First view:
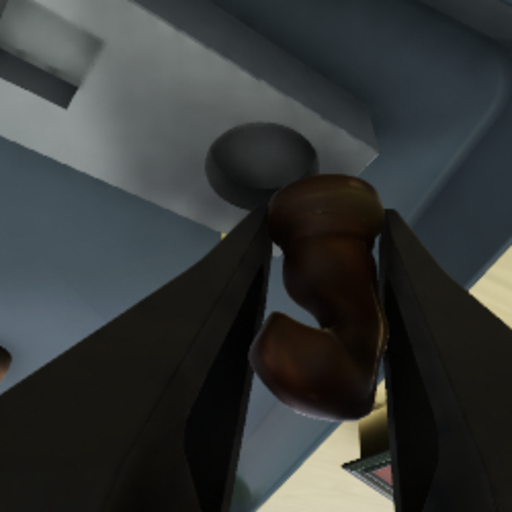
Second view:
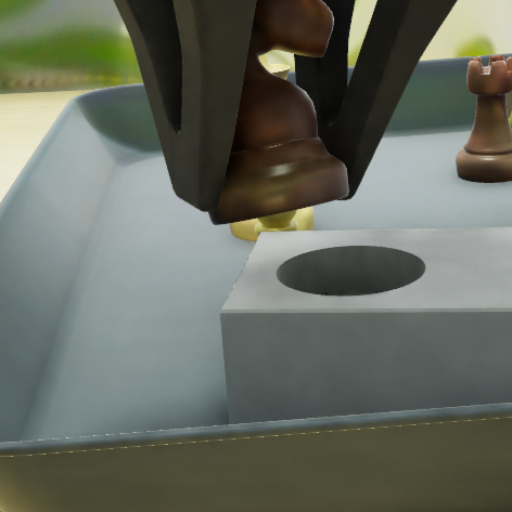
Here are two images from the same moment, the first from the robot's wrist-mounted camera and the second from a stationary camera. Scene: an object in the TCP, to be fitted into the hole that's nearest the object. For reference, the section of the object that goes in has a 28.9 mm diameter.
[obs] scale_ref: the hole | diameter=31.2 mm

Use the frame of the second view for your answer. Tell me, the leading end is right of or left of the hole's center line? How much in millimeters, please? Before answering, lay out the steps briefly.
Leading end at [280, 210], hole at [350, 269]
Gap along the axis ≈ 16.2 mm
Pushed straight in, it lands at [285, 286]
Its miss has a component of 65.3 px left
Scale that way ≈ 4.85 px/mm
Offset = 65.3 / 4.85 = 13.5 mm
Answer: Left, 13.5 mm

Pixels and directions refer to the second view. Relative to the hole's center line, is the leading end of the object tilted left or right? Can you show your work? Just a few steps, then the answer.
Leading end at [280, 210]
30 mm back along its center line: [248, 62]
If it were straight, that would be at [270, 59]
The difference has a component of 23.5 px left
At about 5.17 px/mm, that's 23.5 / 5.17 = 4.5 mm
Its back end leans asin(4.5 / 30) = 9° that way, so its leading end points right
Answer: Right

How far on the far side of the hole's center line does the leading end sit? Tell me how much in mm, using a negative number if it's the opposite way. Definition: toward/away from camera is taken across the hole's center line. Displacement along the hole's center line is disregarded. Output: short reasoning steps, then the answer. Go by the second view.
The second view: leading end at [280, 210], hole at [350, 269]
The first view: leading end at [324, 205], hole at [263, 169]
Let g be the gap along the axis, d the offset away from the second view's camera, and s the offset to the right in the second view
s ≈ -13.5 mm
In the second view it looks 12.3 mm out along the axis: 0.94 g + 0.34 d + 0.01 s = 12.3
In the first view it looks 8.0 mm out along the axis: 0.61 g + 0.73 d - 0.31 s = 8.0
Solving: g = 16.2 mm, d = -8.4 mm
Answer: -8.4

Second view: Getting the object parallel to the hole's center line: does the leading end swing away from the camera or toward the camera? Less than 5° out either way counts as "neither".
Away
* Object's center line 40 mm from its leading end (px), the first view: [341, 380]
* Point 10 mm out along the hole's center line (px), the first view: [261, 193]
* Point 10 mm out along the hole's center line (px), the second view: [348, 223]
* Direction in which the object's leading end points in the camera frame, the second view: [0.21, 0.97, 0.08]
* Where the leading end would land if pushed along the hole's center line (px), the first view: [320, 165]
